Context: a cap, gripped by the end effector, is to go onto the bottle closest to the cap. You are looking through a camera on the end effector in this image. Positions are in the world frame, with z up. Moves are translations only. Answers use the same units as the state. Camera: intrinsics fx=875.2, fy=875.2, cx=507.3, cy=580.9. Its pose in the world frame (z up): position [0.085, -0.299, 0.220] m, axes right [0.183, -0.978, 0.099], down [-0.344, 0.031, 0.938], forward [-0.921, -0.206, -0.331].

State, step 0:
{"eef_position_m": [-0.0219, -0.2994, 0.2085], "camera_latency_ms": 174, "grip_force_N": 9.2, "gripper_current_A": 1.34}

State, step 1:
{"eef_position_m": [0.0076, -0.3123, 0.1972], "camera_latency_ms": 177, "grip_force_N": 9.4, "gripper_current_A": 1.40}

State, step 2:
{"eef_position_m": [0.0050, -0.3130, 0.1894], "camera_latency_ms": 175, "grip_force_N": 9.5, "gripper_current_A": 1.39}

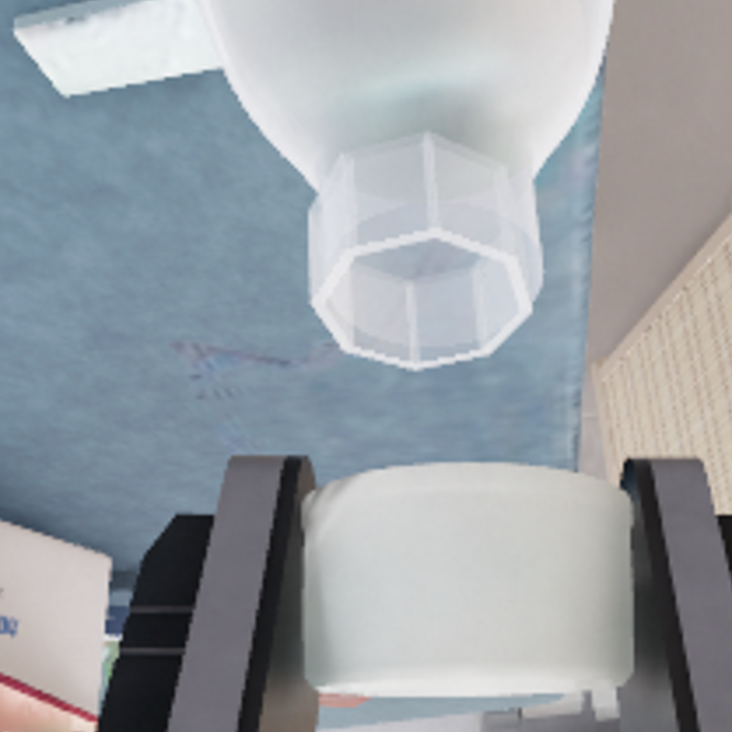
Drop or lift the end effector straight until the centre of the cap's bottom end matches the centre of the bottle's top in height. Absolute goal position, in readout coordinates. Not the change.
[0.0050, -0.3130, 0.1582]
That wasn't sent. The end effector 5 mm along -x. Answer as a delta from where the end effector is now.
[-0.0050, 0.0000, 0.0000]
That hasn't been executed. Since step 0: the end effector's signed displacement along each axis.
[0.0269, -0.0136, -0.0191]
